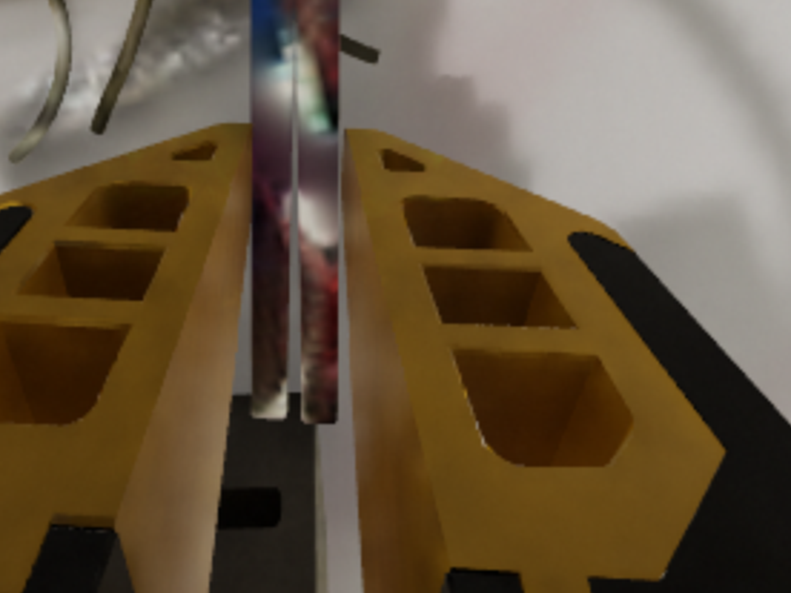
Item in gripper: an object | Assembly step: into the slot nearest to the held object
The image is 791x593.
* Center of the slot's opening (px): (226, 508)
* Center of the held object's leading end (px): (294, 415)
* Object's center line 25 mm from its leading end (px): (294, 294)
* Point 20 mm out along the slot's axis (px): (215, 404)
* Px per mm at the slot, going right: 6.0
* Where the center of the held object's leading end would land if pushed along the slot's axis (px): (301, 494)
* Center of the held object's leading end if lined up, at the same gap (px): (217, 427)

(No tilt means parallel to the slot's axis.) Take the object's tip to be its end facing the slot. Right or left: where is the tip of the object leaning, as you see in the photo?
left

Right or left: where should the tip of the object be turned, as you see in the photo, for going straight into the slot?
right

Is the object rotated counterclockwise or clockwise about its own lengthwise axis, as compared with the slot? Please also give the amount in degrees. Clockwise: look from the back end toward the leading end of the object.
0°

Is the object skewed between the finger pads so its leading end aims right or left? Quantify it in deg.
1° right

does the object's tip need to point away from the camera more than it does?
no

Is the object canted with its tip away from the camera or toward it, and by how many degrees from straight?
Tip away from the camera, 9°
